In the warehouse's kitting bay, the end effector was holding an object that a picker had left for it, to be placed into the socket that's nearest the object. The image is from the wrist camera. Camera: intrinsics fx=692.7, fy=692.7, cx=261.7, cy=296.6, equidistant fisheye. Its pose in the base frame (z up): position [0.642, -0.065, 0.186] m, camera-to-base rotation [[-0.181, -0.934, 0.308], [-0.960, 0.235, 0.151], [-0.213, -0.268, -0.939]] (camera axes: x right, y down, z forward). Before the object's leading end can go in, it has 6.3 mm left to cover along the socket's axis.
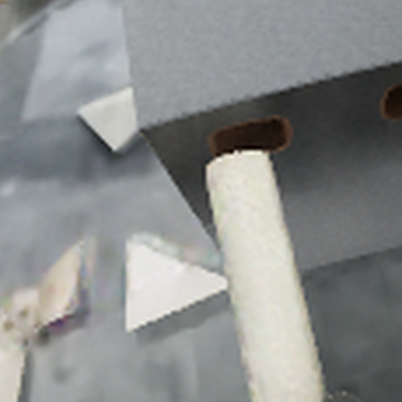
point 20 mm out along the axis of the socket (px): (273, 238)
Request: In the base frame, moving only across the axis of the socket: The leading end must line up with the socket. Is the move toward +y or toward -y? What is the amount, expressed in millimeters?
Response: 2.6 mm -y
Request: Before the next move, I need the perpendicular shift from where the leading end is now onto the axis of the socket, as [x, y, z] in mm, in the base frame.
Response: [0.1, -2.6, -4.5]
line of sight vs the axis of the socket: 59°
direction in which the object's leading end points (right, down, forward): [-0.20, -0.92, 0.33]
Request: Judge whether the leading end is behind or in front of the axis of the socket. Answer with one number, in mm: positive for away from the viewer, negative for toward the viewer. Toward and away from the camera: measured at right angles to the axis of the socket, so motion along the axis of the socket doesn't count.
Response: -4.1
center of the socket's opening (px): (250, 140)
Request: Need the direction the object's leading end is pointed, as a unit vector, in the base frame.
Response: [1.00, 0.03, -0.02]
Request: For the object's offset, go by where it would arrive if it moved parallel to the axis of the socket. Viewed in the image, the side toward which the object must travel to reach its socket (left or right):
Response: Right
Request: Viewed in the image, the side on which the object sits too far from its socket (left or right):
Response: Left
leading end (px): (237, 162)
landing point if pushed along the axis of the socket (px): (230, 132)
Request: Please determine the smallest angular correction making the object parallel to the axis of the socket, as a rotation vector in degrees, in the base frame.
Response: [0, -1, 0]
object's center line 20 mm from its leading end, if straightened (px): (260, 268)
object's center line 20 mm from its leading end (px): (260, 267)
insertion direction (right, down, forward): [-0.20, -0.93, 0.31]
